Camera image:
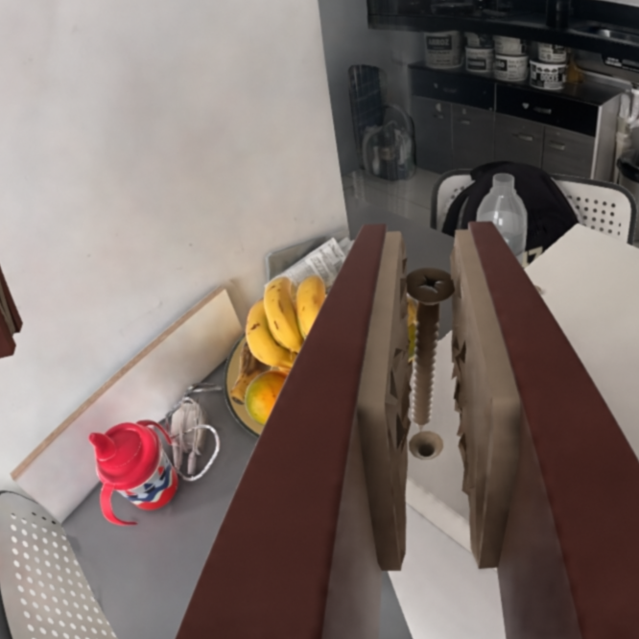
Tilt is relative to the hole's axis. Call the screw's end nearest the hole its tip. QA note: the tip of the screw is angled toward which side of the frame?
Left

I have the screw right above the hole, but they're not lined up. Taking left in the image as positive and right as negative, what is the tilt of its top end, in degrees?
-5°

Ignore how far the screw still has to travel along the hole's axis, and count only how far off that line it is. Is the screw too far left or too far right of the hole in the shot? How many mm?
Left, 1 mm

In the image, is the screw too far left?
Yes

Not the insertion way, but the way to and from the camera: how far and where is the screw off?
5 mm too close to the camera
